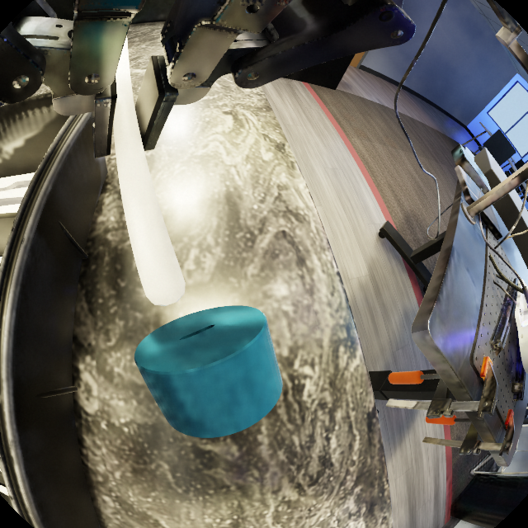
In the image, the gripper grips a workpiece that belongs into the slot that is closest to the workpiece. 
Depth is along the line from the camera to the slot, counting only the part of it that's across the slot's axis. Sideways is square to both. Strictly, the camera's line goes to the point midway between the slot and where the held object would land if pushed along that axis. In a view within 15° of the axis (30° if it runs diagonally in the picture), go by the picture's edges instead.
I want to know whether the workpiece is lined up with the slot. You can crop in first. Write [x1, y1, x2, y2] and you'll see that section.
[40, 110, 340, 410]
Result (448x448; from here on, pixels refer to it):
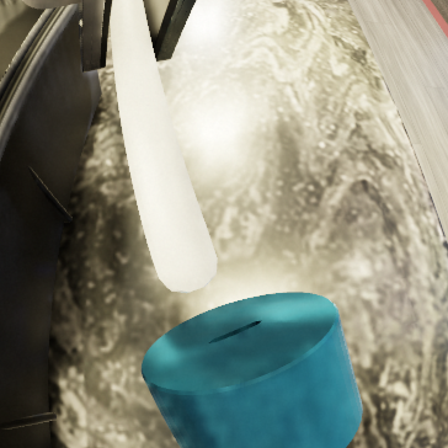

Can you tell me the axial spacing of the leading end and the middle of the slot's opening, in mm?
14

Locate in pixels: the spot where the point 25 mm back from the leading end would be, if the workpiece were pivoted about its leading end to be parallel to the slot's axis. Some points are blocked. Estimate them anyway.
[161, 164]

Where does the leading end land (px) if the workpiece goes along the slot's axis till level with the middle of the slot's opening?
[219, 352]

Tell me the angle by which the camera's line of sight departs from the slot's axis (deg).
68

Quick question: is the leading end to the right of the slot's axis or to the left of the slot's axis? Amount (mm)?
5 mm left

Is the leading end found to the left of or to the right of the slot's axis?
left

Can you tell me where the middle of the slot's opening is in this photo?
[236, 331]

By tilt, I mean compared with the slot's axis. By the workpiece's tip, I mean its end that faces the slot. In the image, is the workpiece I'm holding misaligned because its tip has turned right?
Yes

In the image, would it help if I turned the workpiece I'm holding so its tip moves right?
No

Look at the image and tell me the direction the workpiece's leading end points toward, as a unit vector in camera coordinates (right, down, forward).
[0.37, 0.93, -0.02]

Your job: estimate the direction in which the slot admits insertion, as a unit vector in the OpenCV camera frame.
[0.23, 0.96, 0.18]

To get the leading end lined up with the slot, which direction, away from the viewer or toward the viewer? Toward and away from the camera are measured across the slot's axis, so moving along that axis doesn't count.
away

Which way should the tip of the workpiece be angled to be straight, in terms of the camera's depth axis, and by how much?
Away from the camera, 14°

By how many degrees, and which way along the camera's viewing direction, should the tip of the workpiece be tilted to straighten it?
14° away from the camera

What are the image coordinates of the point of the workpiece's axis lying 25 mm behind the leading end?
[157, 173]

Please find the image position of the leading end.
[197, 289]
